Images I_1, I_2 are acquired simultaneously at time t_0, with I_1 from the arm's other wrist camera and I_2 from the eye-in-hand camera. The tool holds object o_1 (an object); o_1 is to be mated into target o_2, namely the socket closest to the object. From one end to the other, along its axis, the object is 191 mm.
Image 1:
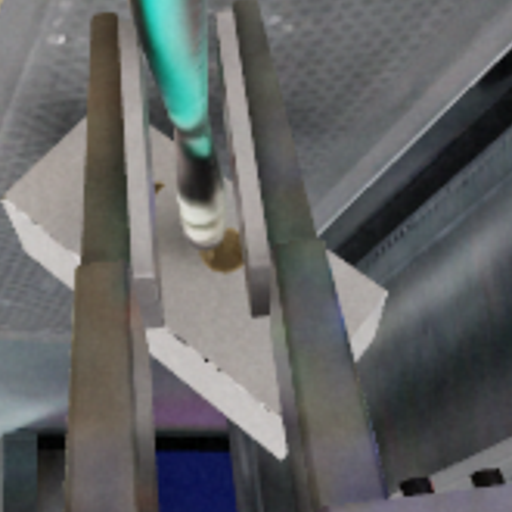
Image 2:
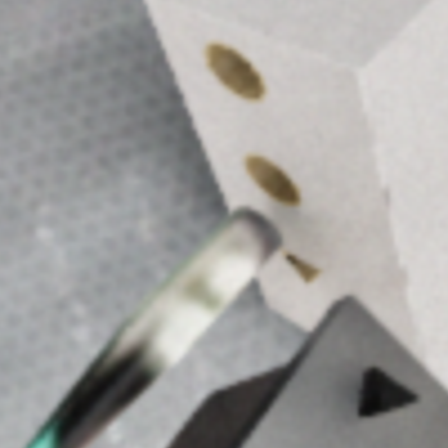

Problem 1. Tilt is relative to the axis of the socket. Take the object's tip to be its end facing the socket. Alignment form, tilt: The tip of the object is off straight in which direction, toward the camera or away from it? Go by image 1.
The tip is off straight by 8° away from the camera.

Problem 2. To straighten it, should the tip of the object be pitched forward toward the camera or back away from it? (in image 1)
The tip should be pitched forward toward the camera.

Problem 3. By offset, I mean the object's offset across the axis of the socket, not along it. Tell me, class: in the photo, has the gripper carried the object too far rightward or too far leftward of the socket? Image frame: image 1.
It has carried it too far leftward.

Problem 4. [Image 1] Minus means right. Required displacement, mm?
-5.0 mm

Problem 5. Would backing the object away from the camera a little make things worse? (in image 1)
Yes
